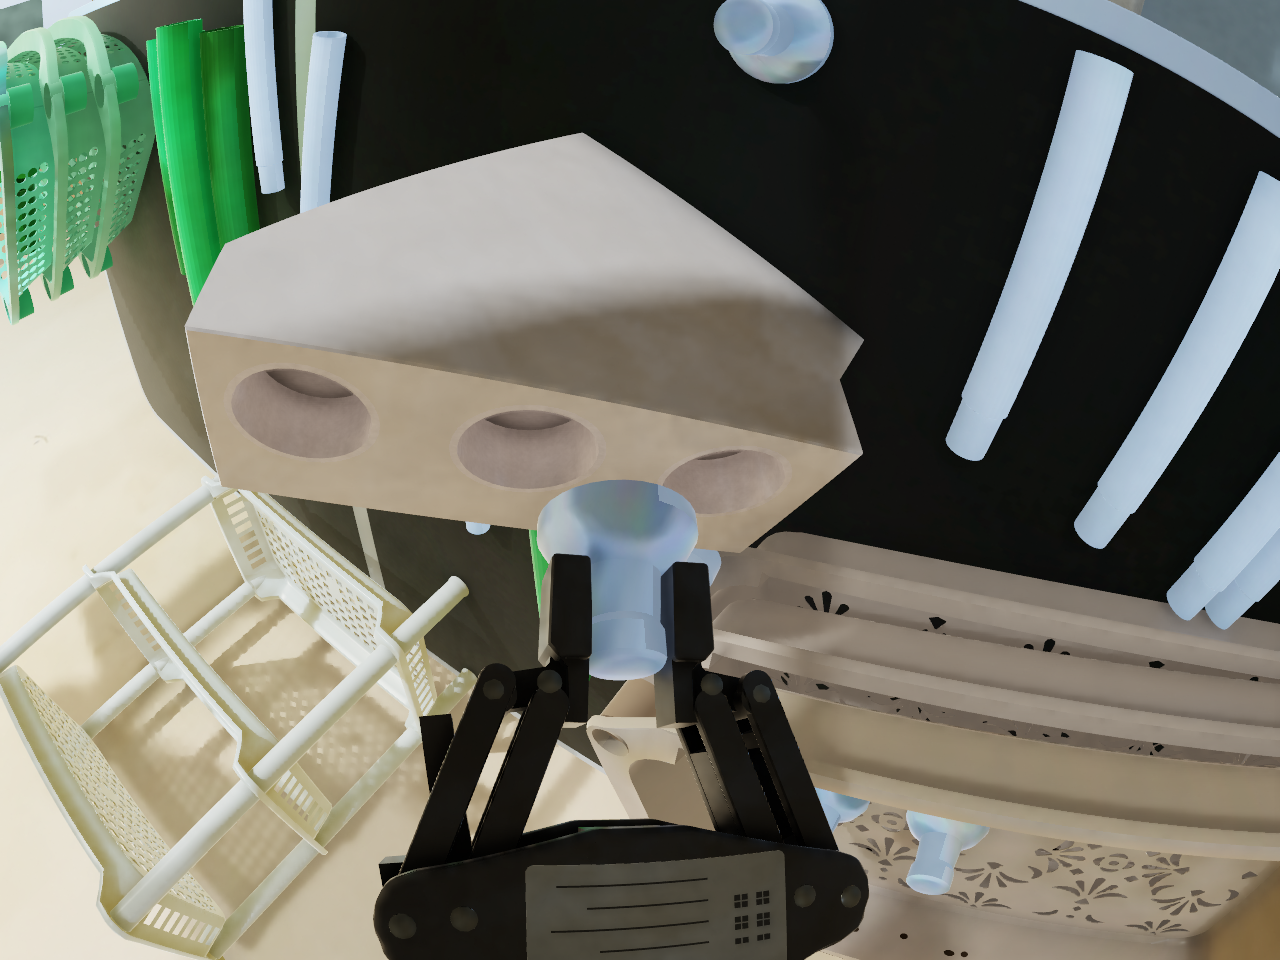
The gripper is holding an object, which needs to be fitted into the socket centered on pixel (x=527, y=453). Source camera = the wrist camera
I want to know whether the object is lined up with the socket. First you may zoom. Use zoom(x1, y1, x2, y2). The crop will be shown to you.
zoom(380, 290, 970, 880)
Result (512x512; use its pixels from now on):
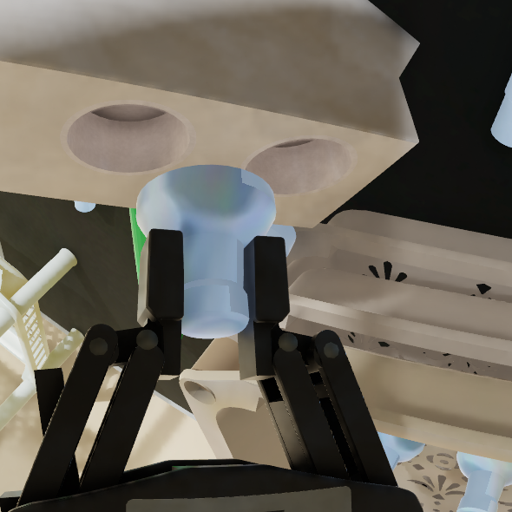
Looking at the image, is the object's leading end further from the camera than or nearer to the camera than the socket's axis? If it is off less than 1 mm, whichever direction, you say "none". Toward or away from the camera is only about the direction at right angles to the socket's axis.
Nearer
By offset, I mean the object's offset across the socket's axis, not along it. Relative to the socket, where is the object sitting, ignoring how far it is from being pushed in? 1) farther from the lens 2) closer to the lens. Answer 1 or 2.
2
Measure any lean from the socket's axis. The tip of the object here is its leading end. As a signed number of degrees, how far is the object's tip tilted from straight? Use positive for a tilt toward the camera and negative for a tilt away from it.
-5°
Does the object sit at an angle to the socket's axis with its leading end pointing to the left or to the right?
Right
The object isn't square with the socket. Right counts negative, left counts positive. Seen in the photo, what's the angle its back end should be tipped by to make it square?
-2°
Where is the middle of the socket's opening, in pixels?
(128, 141)
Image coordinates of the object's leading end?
(205, 205)
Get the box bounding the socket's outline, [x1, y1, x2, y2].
[66, 104, 189, 172]
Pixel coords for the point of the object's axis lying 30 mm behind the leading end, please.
(211, 316)
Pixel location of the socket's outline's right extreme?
(189, 139)
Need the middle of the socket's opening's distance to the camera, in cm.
16.2 cm
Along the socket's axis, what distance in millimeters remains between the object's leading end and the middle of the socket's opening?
25.9 mm
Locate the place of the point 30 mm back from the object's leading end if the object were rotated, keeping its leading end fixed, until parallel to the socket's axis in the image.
(214, 319)
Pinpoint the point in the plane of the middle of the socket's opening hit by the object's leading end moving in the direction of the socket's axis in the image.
(199, 122)
